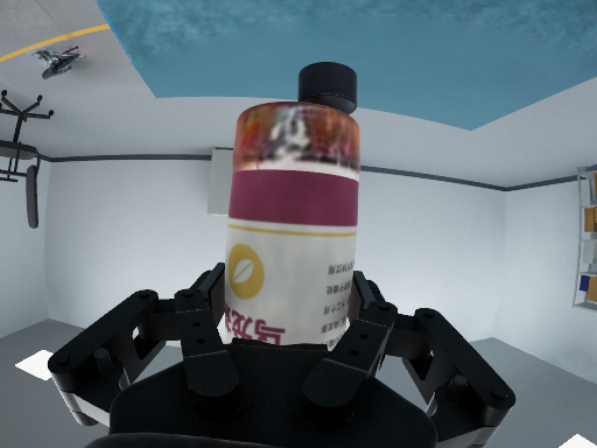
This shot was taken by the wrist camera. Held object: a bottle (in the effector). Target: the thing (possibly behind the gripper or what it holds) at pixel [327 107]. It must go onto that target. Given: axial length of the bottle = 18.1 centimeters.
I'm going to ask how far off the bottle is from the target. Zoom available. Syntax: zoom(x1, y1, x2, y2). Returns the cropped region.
zoom(160, 40, 440, 320)
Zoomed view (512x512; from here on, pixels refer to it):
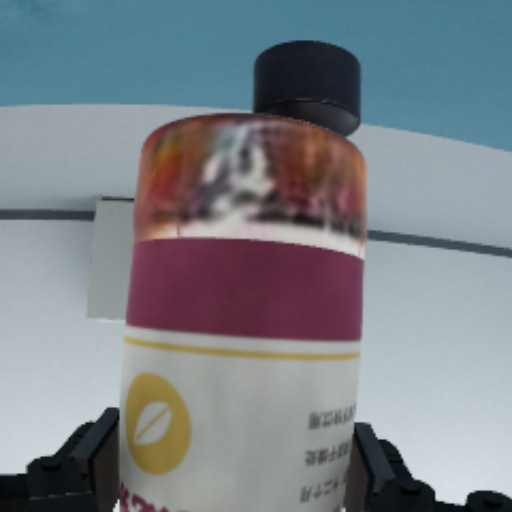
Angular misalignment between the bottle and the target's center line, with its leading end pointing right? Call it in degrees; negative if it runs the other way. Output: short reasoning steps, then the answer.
Leading end at (254, 146)
50 mm back along its center line: (241, 323)
If it were straight, that would be at (243, 323)
The difference has a component of 3.0 px left
At about 3.69 px/mm, that's 3.0 / 3.69 = 0.8 mm
Its tail end leans asin(0.8 / 50) = 1° that way, so its leading end points right
Final answer: 1
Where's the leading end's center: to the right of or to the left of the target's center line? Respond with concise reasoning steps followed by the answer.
Leading end at (254, 146), target at (306, 124)
Gap along the axis ≈ 5.4 mm
Pushed straight on, it lands at (255, 129)
Its miss has a component of 51.0 px left
Scale that way ≈ 3.58 px/mm
Offset = 51.0 / 3.58 = 14.2 mm
Final answer: left
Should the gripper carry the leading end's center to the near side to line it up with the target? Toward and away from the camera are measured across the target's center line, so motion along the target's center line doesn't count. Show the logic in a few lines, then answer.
Leading end at (254, 146), target at (306, 124)
Gap along the axis ≈ 5.4 mm
Pushed straight on, it lands at (255, 129)
Its miss has a component of 7.2 px to the far side
Scale that way ≈ 1.45 px/mm
Offset = 7.2 / 1.45 = 5.0 mm
Final answer: yes
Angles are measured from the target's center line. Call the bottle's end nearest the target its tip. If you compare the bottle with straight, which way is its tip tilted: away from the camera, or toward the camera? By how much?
Toward the camera, 4 degrees
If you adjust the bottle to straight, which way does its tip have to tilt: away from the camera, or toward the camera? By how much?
Away from the camera, 4 degrees
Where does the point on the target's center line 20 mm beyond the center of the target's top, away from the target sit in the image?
(304, 192)
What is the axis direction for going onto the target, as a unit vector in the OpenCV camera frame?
[0.06, -1.00, 0.02]
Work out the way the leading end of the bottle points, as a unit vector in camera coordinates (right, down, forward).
[0.07, -1.00, -0.05]
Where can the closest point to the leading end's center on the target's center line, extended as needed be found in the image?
(305, 142)
